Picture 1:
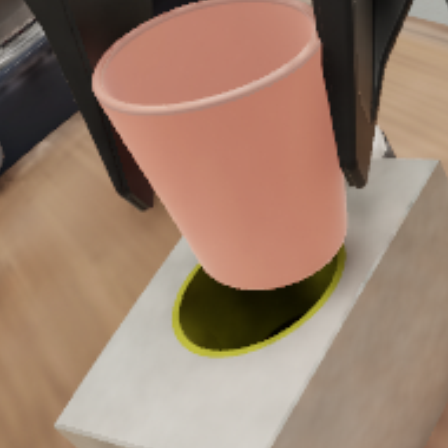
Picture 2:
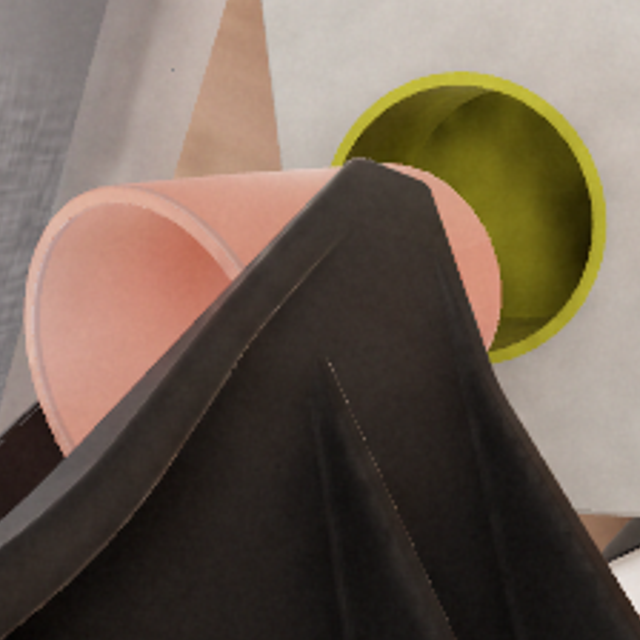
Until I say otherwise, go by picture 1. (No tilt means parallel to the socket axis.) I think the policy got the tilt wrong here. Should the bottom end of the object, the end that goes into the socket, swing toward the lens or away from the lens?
toward
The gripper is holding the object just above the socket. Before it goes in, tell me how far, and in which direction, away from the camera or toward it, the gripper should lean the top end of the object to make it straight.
7.4 degrees, away from the camera
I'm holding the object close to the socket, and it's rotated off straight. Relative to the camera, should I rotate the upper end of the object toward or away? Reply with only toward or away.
away
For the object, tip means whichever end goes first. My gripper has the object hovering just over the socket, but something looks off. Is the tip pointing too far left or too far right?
Too far left.
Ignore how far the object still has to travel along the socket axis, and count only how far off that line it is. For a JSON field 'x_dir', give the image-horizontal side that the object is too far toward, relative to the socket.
right
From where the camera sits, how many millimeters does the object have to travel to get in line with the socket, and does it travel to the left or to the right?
8 mm, to the left
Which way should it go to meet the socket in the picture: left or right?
Left
